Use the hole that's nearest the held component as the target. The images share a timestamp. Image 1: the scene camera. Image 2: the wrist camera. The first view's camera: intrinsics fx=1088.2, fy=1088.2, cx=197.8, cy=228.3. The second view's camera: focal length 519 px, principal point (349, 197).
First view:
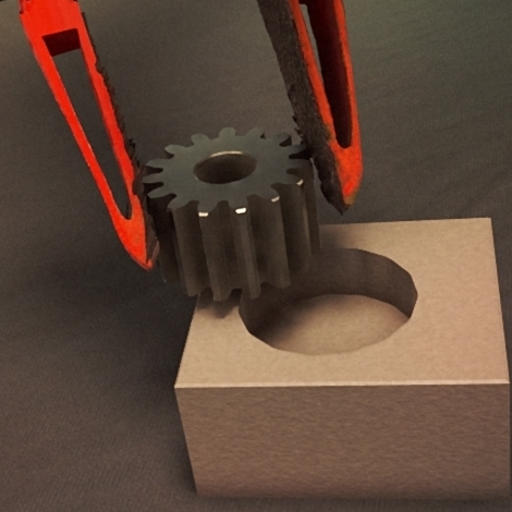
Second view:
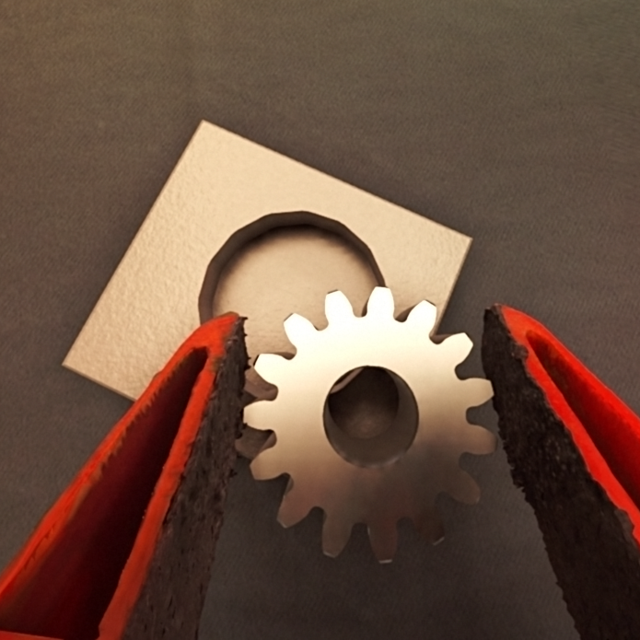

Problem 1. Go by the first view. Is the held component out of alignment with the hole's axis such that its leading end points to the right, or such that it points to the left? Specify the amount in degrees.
0 degrees
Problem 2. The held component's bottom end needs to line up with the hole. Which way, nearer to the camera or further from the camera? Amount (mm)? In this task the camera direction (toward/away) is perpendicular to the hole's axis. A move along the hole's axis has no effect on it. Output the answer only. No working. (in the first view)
16.0 mm nearer
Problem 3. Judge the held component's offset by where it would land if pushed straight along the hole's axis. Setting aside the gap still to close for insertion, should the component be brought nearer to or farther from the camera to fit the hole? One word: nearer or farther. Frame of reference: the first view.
nearer
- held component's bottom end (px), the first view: (238, 252)
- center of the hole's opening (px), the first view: (326, 297)
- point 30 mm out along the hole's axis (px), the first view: (314, 194)
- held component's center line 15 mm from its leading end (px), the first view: (230, 202)
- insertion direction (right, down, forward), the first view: [0.15, 0.83, 0.53]
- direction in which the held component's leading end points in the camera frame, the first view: [0.15, 0.83, 0.53]
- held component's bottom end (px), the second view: (363, 399)
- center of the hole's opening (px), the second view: (293, 302)
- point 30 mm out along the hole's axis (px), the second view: (280, 290)
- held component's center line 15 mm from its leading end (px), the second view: (367, 407)
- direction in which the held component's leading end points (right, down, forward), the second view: [-0.02, 0.27, 0.96]
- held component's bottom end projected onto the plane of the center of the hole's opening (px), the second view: (361, 395)
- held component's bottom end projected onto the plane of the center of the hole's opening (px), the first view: (241, 272)
